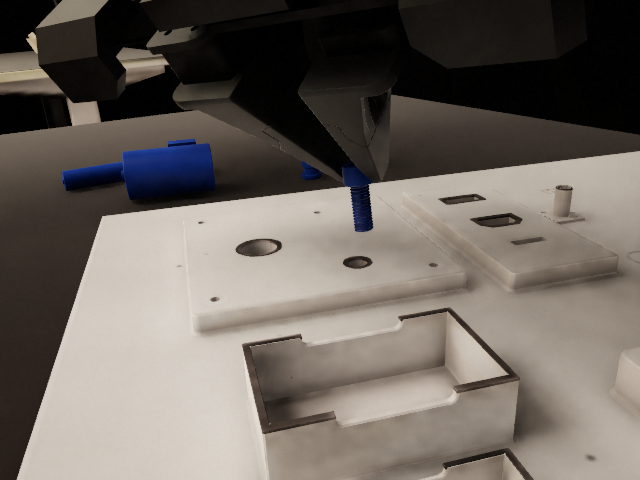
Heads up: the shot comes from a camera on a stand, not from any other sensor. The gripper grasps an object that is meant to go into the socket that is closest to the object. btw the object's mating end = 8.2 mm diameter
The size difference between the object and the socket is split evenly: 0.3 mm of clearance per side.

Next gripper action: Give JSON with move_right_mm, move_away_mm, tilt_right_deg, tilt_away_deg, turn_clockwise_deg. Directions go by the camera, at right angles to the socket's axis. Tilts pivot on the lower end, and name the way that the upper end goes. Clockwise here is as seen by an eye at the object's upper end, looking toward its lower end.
{"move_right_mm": -3.1, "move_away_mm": -6.8, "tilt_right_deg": 5, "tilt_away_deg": -3, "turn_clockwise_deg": 0}
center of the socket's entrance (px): (357, 262)
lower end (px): (364, 228)
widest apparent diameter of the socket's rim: 21 px
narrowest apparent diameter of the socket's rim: 8 px
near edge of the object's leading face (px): (364, 232)
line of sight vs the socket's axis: 66 degrees
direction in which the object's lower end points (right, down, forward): [0.13, 0.94, 0.32]
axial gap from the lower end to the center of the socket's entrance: 12.5 mm
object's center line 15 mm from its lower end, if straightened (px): (363, 195)
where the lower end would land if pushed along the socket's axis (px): (364, 255)
